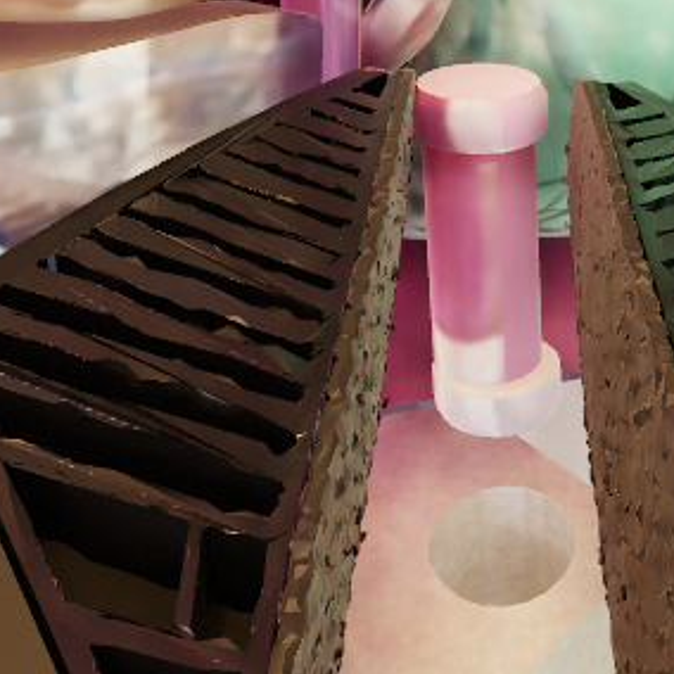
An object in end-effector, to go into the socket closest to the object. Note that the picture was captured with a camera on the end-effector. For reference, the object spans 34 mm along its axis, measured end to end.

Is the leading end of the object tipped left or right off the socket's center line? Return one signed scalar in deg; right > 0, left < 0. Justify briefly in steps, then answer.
Leading end at (498, 405)
30 mm back along its center line: (496, 119)
If it were straight, that would be at (490, 154)
The difference has a component of 7.3 px right
At about 11.0 px/mm, that's 7.3 / 11.0 = 0.7 mm
Its tail end leans asin(0.7 / 30) = 1° that way, so its leading end points left
Final answer: -1

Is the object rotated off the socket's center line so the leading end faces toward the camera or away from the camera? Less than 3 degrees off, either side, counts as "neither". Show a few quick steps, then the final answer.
If it were straight, the object would be seen about 45° from end-on
It's seen about 58° from end-on
Its tail end leans 58 - 45 = 13° away from the camera, so its leading end points toward the camera
Final answer: toward

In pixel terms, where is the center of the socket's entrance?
(502, 543)

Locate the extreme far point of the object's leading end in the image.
(496, 371)

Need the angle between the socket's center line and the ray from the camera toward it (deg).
39 degrees

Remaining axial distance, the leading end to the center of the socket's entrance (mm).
19.5 mm

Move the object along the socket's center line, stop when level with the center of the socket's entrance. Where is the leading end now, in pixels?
(502, 540)
